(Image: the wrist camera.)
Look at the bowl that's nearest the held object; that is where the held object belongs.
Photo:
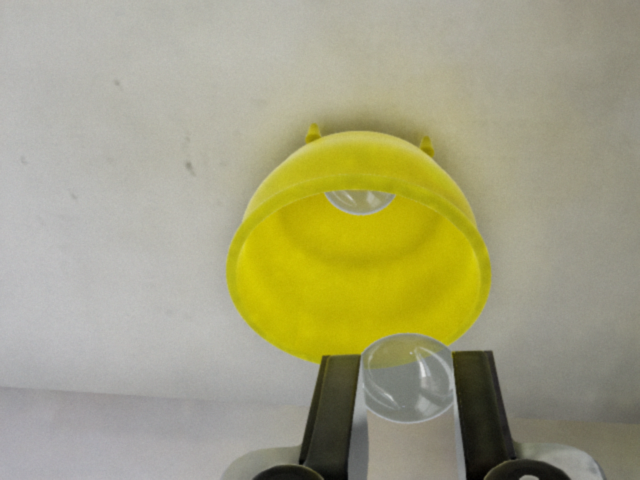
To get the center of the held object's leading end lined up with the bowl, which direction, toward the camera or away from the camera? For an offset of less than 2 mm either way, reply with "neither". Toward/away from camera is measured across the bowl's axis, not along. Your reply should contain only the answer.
away
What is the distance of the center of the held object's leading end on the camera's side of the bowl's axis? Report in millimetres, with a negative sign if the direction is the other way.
7.3
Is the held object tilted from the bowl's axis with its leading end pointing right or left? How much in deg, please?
0 deg
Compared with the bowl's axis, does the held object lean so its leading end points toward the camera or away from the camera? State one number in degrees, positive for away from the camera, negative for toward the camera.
8
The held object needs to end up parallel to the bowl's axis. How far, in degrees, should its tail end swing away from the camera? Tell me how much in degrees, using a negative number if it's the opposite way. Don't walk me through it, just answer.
8
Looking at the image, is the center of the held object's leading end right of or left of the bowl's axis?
right
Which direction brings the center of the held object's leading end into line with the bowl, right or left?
left
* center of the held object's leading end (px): (407, 366)
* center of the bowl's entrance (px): (356, 286)
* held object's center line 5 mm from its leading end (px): (407, 385)
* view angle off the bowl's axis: 45 deg
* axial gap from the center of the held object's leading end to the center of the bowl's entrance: 27.9 mm
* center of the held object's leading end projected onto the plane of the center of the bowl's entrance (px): (404, 263)
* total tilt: 8 deg
